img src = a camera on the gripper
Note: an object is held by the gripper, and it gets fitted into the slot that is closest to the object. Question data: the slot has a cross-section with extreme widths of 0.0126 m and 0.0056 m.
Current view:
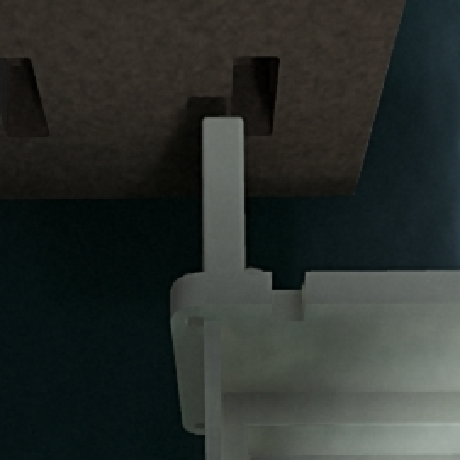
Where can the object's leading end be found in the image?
[222, 150]
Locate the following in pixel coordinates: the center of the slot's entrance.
[253, 98]
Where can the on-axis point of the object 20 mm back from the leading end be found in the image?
[223, 299]
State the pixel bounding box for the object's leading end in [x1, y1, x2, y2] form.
[201, 114, 243, 182]
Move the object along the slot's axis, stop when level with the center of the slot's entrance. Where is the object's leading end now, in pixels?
[221, 109]
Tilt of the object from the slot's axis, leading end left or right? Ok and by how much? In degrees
1° right
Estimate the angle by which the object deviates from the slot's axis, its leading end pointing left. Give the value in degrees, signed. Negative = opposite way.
-1
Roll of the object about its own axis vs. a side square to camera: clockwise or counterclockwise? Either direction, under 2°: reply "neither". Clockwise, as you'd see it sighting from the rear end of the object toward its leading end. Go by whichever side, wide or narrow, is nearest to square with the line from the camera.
neither
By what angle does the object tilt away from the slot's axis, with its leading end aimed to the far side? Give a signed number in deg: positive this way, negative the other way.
-1
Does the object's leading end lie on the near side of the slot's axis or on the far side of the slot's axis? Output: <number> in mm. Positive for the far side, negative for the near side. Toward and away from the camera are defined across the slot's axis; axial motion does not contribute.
1.5
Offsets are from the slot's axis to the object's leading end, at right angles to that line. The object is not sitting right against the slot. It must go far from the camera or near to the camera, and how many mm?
Near to the camera, by 1.5 mm.
